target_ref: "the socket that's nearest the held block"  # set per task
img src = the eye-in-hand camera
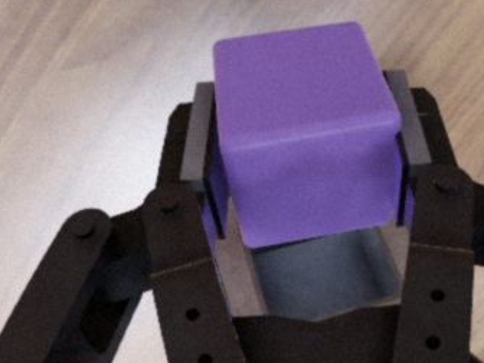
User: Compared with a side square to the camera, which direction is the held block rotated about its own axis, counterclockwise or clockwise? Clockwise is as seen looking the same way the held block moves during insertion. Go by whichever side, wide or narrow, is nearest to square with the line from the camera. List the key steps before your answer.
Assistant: Across its leading end, its midline runs from (238, 194) to (373, 171)
Square to the camera, that would run from (238, 188) to (375, 177)
So it's rolled about 6° counterclockwise
Answer: Counterclockwise
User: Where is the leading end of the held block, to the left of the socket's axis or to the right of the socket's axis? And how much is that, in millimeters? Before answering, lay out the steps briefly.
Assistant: Leading end at (306, 183), socket at (318, 255)
Gap along the axis ≈ 28.5 mm
Pushed straight in, it lands at (310, 234)
Its miss has a component of 6.6 px left
Scale that way ≈ 3.04 px/mm
Offset = 6.6 / 3.04 = 2.2 mm
Answer: 2.2 mm left
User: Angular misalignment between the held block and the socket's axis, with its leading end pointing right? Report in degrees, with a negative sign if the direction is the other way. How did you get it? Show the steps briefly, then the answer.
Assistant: Leading end at (306, 183)
30 mm back along its center line: (300, 107)
If it were straight, that would be at (302, 111)
The difference has a component of 1.6 px left
At about 3.92 px/mm, that's 1.6 / 3.92 = 0.4 mm
Its rear end leans asin(0.4 / 30) = 1° that way, so its leading end points right
Answer: 1
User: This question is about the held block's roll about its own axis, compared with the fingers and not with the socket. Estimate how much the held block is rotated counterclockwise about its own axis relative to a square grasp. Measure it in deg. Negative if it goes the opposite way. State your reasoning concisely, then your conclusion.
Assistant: Across its leading end, its midline runs from (238, 194) to (373, 171)
Square in the fingers, that would run from (238, 187) to (375, 178)
So it's rolled about 7° counterclockwise
Answer: 7
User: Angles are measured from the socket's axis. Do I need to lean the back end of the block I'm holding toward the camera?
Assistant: Yes.
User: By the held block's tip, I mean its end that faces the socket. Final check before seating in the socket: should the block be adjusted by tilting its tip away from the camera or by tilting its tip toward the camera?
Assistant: It should be adjusted by tilting its tip 3° away from the camera.
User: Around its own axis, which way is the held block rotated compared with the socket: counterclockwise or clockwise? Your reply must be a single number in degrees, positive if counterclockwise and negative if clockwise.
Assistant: -6
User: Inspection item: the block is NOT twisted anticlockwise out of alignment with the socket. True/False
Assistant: True
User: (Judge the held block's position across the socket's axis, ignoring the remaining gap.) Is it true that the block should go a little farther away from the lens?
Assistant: No
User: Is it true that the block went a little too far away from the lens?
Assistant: Yes
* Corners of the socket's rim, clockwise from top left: (241, 220), (357, 190), (402, 291), (273, 330)
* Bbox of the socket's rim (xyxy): [241, 190, 402, 330]
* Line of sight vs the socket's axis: 30 deg
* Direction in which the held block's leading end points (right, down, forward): [-0.03, 0.71, 0.70]
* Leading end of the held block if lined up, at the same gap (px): (315, 206)
